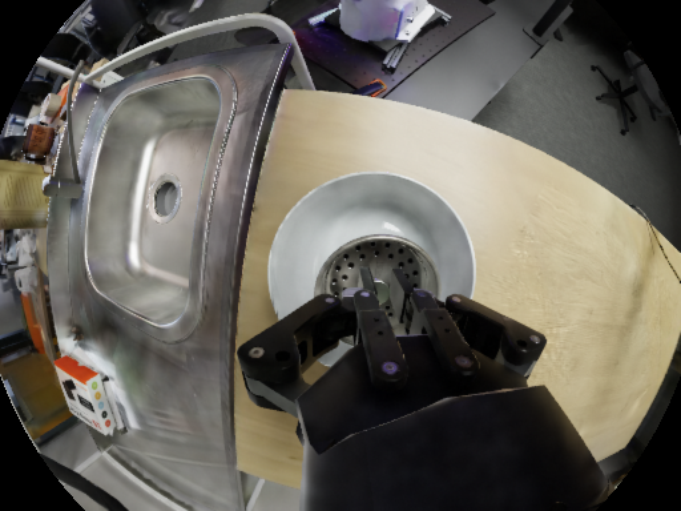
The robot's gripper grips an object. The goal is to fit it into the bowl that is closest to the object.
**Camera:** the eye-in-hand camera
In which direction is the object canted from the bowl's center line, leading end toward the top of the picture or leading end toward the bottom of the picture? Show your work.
Leading end at [375, 283]
20 mm back along its center line: [378, 296]
If it were straight, that would be at [377, 289]
The difference has a component of 7.6 px toward the bottom of the picture
At about 1.55 px/mm, that's 7.6 / 1.55 = 4.9 mm
Its back end leans asin(4.9 / 20) = 14° that way, so its leading end points toward the top of the picture
Final answer: Up
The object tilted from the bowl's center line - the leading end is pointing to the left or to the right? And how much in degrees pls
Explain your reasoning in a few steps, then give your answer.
Leading end at [375, 283]
20 mm back along its center line: [378, 296]
If it were straight, that would be at [377, 289]
The difference has a component of 1.6 px to the right
At about 1.59 px/mm, that's 1.6 / 1.59 = 1.0 mm
Its back end leans asin(1.0 / 20) = 3° that way, so its leading end points to the left
Final answer: Left, 3 deg
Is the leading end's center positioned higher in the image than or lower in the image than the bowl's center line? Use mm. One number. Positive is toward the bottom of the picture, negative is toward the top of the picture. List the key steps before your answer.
Leading end at [375, 283], bowl at [373, 280]
Gap along the axis ≈ 25.7 mm
Pushed straight in, it lands at [374, 276]
Its miss has a component of 3.6 px toward the top of the picture
Scale that way ≈ 1.22 px/mm
Offset = 3.6 / 1.22 = 3.0 mm
Final answer: -3.0
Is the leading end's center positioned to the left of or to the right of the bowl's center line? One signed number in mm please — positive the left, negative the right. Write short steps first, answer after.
Leading end at [375, 283], bowl at [373, 280]
Gap along the axis ≈ 25.7 mm
Pushed straight in, it lands at [374, 276]
Its miss has a component of 0.8 px to the right
Scale that way ≈ 1.24 px/mm
Offset = 0.8 / 1.24 = 0.6 mm
Final answer: -0.6
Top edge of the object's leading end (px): [377, 237]
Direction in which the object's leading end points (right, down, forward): [0.04, -0.33, 0.94]
